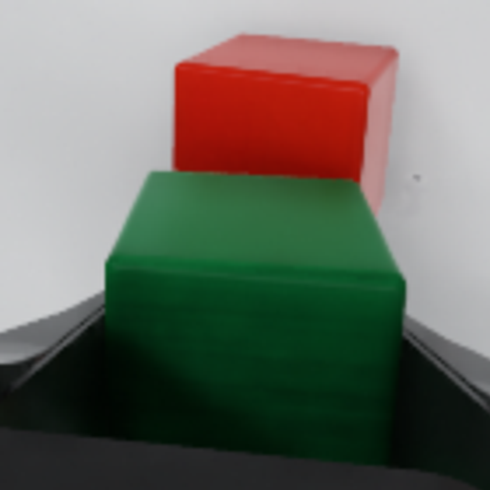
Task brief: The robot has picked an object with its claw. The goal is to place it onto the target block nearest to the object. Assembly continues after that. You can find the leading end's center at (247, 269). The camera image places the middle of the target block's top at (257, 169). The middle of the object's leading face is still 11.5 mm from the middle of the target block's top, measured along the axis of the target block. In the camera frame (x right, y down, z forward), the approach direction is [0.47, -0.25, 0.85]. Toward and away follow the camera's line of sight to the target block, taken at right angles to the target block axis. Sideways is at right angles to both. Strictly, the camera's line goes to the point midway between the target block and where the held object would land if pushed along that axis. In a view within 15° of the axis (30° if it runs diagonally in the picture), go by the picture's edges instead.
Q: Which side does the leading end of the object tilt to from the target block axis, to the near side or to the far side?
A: Far side
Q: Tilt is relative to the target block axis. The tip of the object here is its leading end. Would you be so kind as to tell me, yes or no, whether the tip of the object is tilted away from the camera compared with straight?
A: Yes
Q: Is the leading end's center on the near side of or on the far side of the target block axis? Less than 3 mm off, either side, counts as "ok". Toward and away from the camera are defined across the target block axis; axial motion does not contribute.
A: Far side
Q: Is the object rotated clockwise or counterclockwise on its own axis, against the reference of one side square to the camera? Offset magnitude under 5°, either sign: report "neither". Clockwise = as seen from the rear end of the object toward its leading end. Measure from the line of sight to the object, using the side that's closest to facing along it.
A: neither
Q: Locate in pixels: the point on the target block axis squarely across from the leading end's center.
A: (241, 186)
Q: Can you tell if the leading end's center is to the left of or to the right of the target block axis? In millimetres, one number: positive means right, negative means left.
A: +14
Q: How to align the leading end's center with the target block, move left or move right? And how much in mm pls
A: 14 mm left
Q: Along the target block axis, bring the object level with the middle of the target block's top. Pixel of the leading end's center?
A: (263, 248)
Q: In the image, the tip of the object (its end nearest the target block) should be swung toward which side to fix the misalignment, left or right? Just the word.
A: right
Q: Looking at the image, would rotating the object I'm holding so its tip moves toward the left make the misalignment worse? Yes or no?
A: Yes
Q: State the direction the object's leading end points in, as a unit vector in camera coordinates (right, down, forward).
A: [0.13, -0.21, 0.97]
